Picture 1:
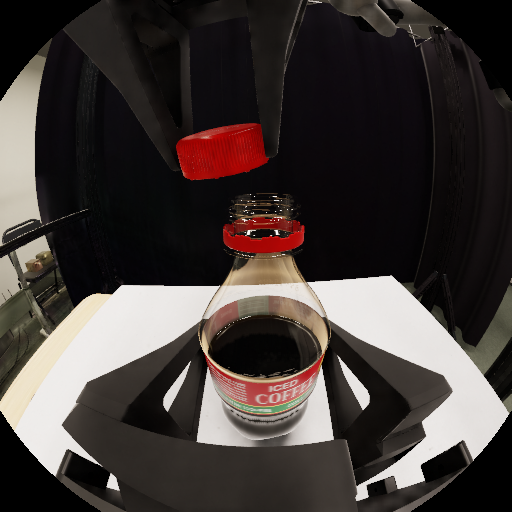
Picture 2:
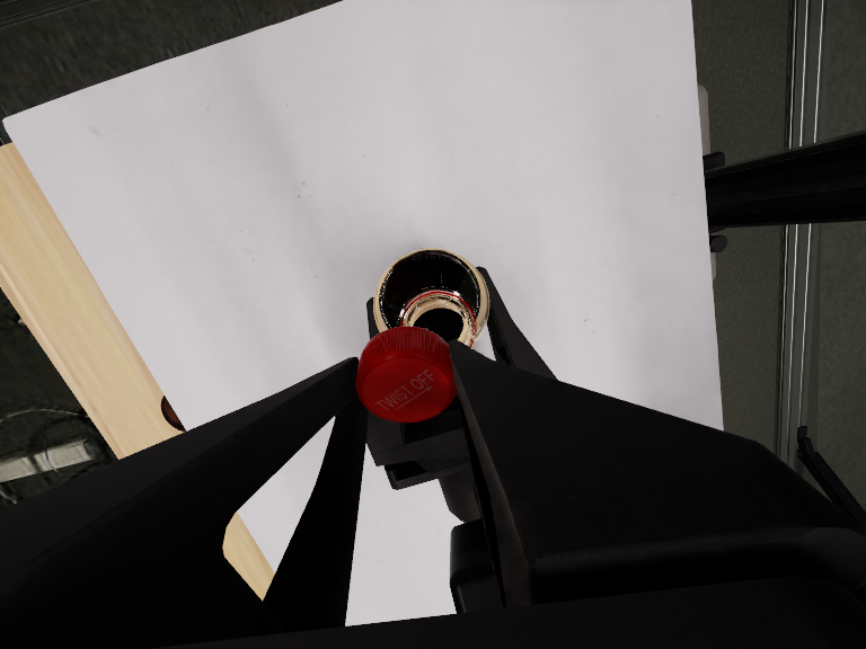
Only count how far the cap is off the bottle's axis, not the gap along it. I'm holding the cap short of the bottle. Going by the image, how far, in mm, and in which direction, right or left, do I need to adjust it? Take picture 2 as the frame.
12 mm, right
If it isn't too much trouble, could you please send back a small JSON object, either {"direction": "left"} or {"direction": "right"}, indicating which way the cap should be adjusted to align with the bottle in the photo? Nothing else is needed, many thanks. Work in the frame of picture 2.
{"direction": "right"}
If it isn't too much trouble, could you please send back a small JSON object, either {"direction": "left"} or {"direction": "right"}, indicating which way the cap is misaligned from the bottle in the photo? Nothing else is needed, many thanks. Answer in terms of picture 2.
{"direction": "left"}
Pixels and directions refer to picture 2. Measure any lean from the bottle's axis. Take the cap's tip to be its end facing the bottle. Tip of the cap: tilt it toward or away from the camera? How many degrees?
Away, 18.7°
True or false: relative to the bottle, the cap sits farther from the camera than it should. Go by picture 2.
True
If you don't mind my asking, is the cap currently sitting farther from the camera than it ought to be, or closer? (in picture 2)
farther
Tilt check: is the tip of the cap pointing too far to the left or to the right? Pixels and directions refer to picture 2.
right
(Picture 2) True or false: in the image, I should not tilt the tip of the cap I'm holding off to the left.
False
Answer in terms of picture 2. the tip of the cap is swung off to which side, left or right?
right
